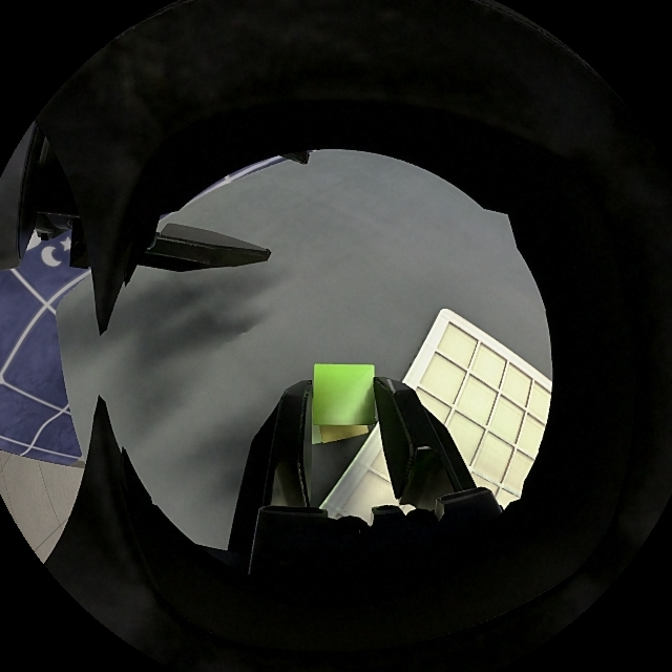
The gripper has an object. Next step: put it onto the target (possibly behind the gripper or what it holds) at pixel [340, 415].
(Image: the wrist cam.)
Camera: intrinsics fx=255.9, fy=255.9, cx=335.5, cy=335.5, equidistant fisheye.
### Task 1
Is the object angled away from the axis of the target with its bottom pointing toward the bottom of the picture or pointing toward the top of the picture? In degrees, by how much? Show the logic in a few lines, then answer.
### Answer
Bottom at (343, 395)
10 mm back along its center line: (345, 392)
If it were straight, that would be at (346, 388)
The difference has a component of 3.4 px toward the bottom of the picture
At about 2.37 px/mm, that's 3.4 / 2.37 = 1.4 mm
Its top leans asin(1.4 / 10) = 8° that way, so its bottom points toward the top of the picture
So: Up, 8°
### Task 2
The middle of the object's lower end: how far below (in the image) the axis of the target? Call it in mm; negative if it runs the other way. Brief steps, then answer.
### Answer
Bottom at (343, 395), target at (340, 415)
Gap along the axis ≈ 36.5 mm
Pushed straight on, it lands at (337, 411)
Its miss has a component of 4.0 px toward the top of the picture
Scale that way ≈ 1.69 px/mm
Offset = 4.0 / 1.69 = 2.4 mm
So: -2.4
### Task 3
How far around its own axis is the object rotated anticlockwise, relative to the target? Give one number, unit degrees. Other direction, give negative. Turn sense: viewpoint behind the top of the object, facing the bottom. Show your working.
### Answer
Across its bottom, its midline runs from (313, 394) to (373, 395)
Matched to the target, that would run from (314, 401) to (372, 388)
So it's rolled about 13° clockwise
So: -13
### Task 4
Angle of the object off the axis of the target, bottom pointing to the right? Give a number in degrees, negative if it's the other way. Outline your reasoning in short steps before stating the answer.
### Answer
Bottom at (343, 395)
10 mm back along its center line: (345, 392)
If it were straight, that would be at (346, 388)
The difference has a component of 0.5 px to the left
At about 2.47 px/mm, that's 0.5 / 2.47 = 0.2 mm
Its top leans asin(0.2 / 10) = 1° that way, so its bottom points to the right
So: 1
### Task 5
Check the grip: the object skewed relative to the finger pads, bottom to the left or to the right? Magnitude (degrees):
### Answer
Unclear from this view: somewhere between 12° left and 21° right. A closer look or another angle would help.
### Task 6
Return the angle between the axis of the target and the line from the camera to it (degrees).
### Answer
12°
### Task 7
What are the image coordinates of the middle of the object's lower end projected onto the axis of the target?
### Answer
(347, 400)
